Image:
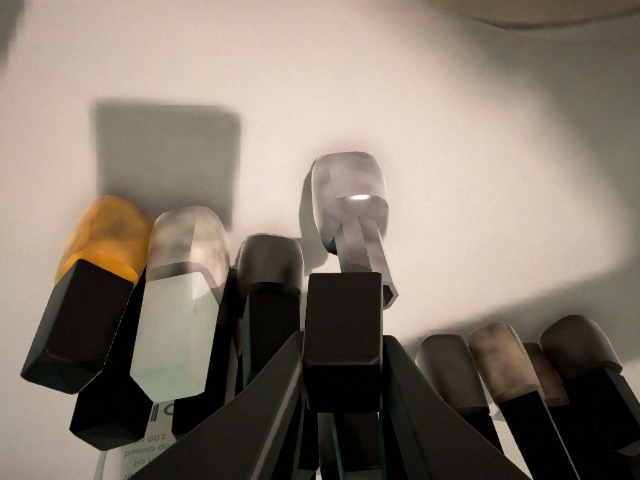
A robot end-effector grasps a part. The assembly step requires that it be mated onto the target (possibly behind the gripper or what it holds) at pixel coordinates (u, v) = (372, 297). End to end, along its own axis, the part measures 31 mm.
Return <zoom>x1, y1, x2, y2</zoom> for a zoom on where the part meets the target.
<zoom>190, 220, 450, 480</zoom>
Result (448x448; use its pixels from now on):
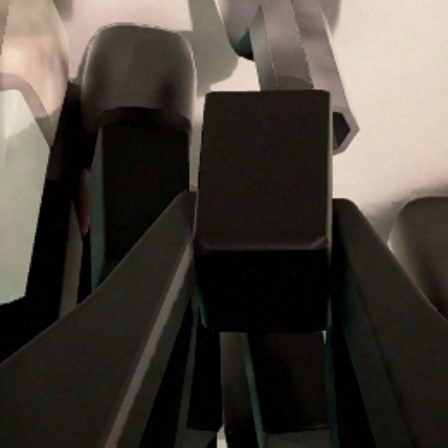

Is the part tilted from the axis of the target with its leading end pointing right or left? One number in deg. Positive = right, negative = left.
7

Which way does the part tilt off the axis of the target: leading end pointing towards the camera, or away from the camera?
Away

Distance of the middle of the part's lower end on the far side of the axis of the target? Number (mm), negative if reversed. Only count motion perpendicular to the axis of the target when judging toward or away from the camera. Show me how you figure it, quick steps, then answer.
Leading end at (270, 142), target at (314, 133)
Gap along the axis ≈ 4.1 mm
Pushed straight on, it lands at (266, 123)
Its miss has a component of 19.2 px towards the camera
Scale that way ≈ 4.07 px/mm
Offset = 19.2 / 4.07 = 4.7 mm
=> -4.7

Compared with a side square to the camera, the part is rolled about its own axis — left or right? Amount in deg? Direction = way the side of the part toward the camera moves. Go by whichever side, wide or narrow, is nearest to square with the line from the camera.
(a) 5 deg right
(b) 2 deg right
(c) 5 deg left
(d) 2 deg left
c
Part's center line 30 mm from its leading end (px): (263, 285)
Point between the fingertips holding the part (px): (264, 227)
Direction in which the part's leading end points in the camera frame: [0.08, -0.47, 0.88]
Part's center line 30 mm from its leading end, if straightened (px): (302, 317)
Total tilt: 16 deg
